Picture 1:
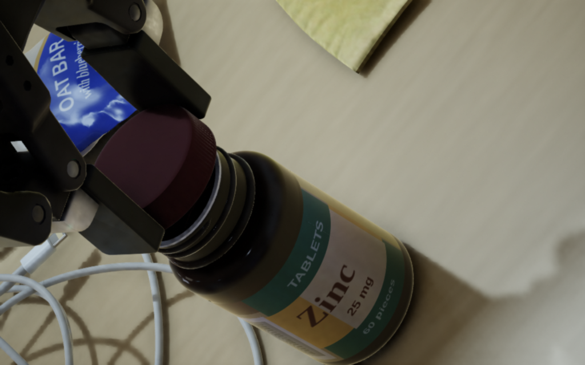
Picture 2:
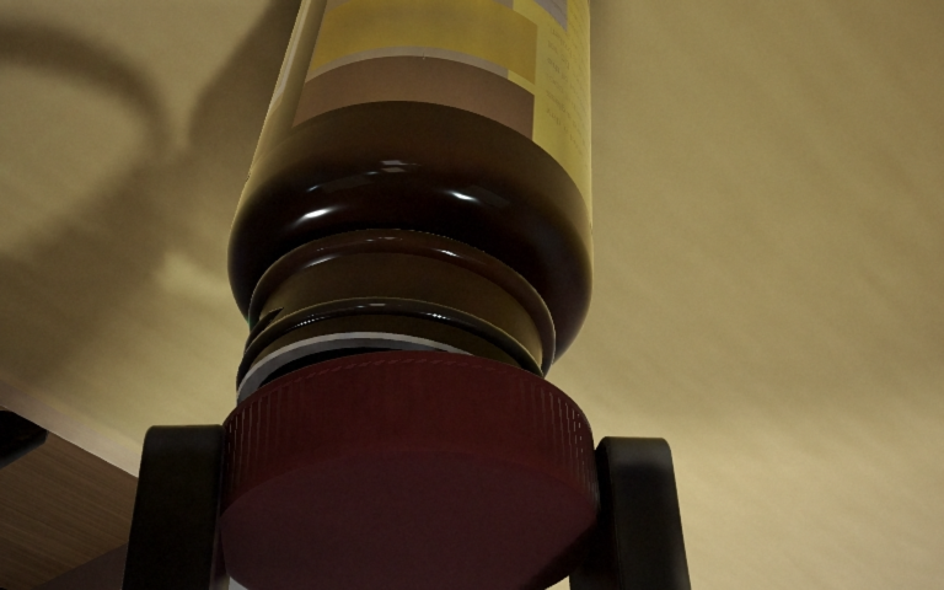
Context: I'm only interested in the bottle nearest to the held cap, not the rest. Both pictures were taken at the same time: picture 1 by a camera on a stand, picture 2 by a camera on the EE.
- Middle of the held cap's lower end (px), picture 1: (162, 179)
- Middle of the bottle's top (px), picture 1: (175, 191)
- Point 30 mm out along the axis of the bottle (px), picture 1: (103, 149)
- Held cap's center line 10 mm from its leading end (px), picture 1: (140, 161)
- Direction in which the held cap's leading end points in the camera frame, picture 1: [0.60, 0.52, 0.60]
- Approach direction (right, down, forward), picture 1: [0.65, 0.41, 0.64]
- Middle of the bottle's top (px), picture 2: (388, 433)
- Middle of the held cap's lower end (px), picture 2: (406, 458)
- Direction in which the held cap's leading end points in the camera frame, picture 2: [-0.06, -0.78, 0.62]
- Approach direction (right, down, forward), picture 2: [0.07, -0.75, 0.65]
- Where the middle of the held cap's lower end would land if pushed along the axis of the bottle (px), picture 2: (410, 425)
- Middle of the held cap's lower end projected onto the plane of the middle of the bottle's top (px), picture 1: (172, 185)
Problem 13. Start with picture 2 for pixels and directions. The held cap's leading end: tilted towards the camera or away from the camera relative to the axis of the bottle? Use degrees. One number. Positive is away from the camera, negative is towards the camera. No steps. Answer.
-1
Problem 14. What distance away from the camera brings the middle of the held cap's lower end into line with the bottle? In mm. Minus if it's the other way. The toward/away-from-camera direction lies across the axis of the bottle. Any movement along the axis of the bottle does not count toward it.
+2
